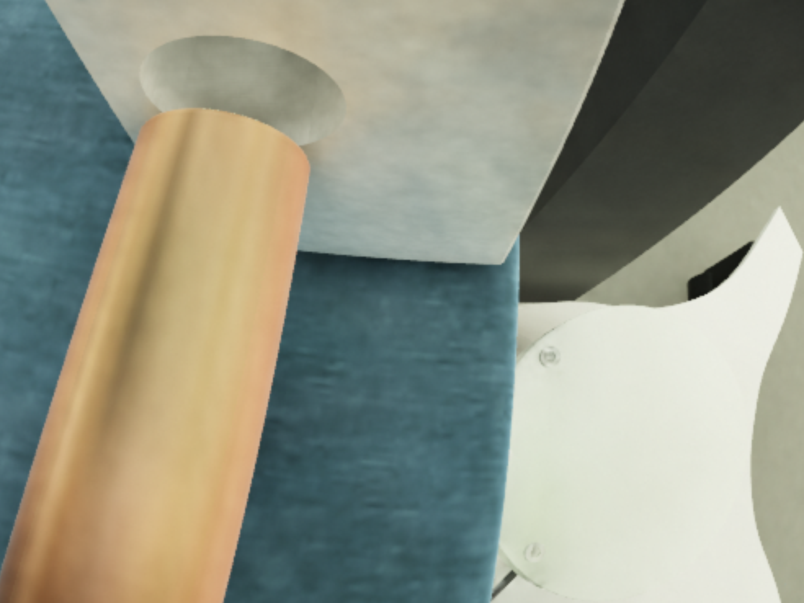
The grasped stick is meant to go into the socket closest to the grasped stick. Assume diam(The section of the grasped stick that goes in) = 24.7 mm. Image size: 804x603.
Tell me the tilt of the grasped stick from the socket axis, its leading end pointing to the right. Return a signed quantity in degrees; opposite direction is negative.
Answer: 0.9

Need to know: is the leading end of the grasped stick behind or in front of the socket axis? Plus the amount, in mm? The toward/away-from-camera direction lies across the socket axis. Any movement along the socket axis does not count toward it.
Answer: 14.8 mm behind

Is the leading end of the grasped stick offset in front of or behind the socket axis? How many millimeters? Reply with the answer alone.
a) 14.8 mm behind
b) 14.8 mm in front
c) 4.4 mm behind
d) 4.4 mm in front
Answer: a

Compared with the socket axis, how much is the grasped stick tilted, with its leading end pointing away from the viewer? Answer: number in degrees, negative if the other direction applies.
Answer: 1.9

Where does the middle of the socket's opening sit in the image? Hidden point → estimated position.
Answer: [241, 98]

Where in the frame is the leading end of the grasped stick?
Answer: [224, 153]

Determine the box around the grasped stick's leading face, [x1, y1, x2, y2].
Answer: [140, 105, 310, 191]

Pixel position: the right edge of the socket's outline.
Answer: [343, 120]

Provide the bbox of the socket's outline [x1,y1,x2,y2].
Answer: [140, 35, 345, 147]

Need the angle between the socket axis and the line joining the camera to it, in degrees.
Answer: 60.4

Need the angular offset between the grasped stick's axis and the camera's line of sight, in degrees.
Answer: 63.3

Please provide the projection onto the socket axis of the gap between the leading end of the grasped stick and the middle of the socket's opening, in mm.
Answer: 0.8

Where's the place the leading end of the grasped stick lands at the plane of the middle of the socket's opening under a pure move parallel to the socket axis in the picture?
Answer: [225, 148]
